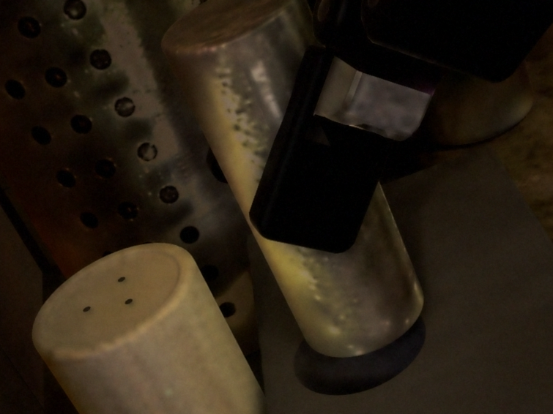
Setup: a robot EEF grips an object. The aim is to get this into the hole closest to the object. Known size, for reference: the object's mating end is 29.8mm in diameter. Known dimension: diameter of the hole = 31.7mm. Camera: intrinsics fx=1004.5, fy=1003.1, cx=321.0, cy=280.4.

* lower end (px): (364,315)
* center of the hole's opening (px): (358,346)
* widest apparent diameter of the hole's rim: 139 px
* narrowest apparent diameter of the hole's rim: 83 px
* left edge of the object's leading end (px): (306,340)
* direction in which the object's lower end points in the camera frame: [0.36, 0.77, 0.54]
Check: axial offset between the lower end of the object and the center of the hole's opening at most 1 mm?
yes
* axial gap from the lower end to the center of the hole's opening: 1 mm
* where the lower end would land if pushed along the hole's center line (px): (365,318)
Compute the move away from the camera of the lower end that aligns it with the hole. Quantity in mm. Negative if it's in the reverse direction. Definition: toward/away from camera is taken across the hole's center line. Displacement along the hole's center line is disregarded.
-9
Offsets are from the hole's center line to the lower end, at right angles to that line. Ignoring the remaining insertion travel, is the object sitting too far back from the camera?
Yes.
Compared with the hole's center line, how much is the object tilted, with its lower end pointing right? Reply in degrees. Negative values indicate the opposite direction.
1.3
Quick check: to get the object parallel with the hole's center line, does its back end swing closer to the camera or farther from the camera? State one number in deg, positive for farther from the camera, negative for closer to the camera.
0.2
